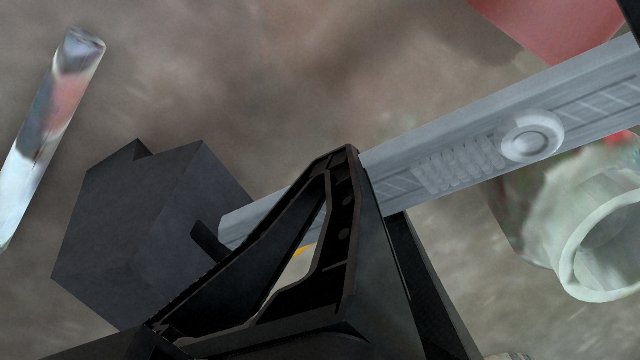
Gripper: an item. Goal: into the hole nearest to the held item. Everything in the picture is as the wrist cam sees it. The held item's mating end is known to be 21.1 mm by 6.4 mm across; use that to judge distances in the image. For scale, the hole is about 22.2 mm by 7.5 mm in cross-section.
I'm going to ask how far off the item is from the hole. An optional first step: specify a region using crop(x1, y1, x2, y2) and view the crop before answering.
crop(160, 50, 470, 360)
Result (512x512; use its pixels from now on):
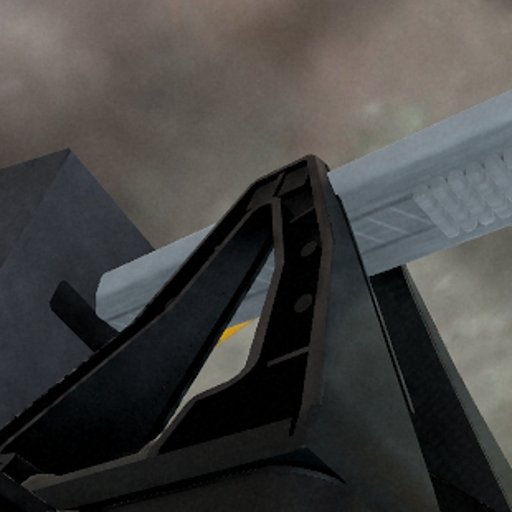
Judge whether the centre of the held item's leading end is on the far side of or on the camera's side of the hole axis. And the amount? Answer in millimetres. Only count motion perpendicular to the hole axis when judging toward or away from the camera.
camera's side, 0.6 mm
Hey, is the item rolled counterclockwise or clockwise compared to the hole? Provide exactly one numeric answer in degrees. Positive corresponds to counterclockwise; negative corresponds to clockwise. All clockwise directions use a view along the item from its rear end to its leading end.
5
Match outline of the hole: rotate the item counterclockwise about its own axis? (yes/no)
no
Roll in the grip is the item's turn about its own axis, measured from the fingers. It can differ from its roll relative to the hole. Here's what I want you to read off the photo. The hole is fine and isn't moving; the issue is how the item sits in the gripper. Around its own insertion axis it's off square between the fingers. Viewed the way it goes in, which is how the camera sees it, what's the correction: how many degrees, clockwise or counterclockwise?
5 degrees clockwise
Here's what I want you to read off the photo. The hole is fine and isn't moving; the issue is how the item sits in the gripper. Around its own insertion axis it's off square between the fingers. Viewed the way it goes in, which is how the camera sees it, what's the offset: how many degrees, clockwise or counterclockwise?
5 degrees counterclockwise
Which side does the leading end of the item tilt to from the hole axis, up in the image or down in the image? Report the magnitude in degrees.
down, 9°
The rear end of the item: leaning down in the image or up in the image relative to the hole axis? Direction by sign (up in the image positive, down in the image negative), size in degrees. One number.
9
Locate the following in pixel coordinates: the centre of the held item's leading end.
(119, 319)
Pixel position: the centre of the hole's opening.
(88, 325)
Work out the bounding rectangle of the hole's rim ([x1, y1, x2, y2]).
[47, 277, 125, 371]
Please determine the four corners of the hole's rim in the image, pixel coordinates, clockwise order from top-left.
(62, 277), (125, 343), (112, 371), (47, 305)
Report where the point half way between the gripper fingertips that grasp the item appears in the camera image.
(330, 223)
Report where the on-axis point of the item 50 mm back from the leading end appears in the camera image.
(320, 239)
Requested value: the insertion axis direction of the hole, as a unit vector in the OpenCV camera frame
[-0.83, 0.18, 0.52]
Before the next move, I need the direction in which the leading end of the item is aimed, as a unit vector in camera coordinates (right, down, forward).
[-0.77, 0.34, 0.53]
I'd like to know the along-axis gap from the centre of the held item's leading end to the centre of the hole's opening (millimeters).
9.2 mm
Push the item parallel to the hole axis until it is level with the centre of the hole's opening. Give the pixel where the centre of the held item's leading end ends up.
(86, 325)
